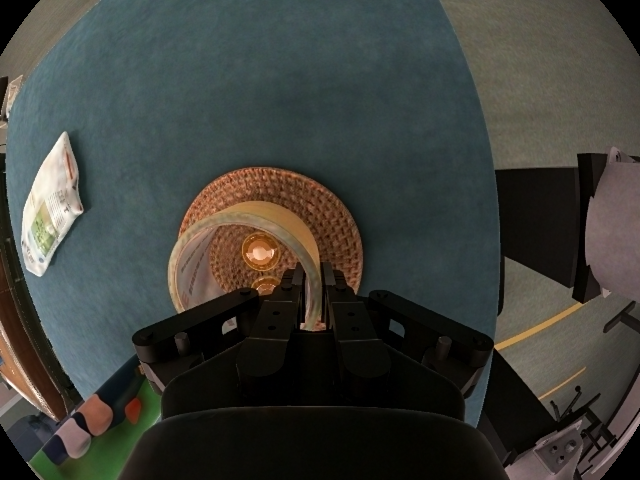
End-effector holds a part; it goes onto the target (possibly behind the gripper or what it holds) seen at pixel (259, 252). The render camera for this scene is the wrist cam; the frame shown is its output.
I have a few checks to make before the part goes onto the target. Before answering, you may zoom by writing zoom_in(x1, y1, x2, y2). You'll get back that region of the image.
zoom_in(180, 200, 340, 360)
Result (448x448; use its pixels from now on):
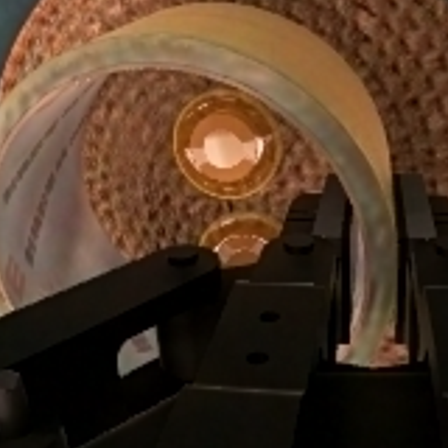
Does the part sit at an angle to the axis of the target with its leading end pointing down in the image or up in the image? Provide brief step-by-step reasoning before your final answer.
Leading end at (218, 174)
30 mm back along its center line: (192, 219)
If it were straight, that would be at (181, 213)
The difference has a component of 6.4 px down in the image
At about 4.25 px/mm, that's 6.4 / 4.25 = 1.5 mm
Its rear end leans asin(1.5 / 30) = 3° that way, so its leading end points up in the image
So: up
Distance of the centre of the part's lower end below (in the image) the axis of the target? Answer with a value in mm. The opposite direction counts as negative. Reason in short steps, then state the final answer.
Leading end at (218, 174), target at (222, 148)
Gap along the axis ≈ 5.0 mm
Pushed straight on, it lands at (223, 168)
Its miss has a component of 20.6 px down in the image
Scale that way ≈ 3.63 px/mm
Offset = 20.6 / 3.63 = 5.7 mm
So: 5.7
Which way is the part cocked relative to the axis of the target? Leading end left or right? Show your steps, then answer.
Leading end at (218, 174)
30 mm back along its center line: (192, 219)
If it were straight, that would be at (181, 213)
The difference has a component of 9.7 px right
At about 4.23 px/mm, that's 9.7 / 4.23 = 2.3 mm
Its rear end leans asin(2.3 / 30) = 4° that way, so its leading end points left
So: left
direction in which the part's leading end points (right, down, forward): [-0.03, -0.26, 0.97]
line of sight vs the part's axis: 23°
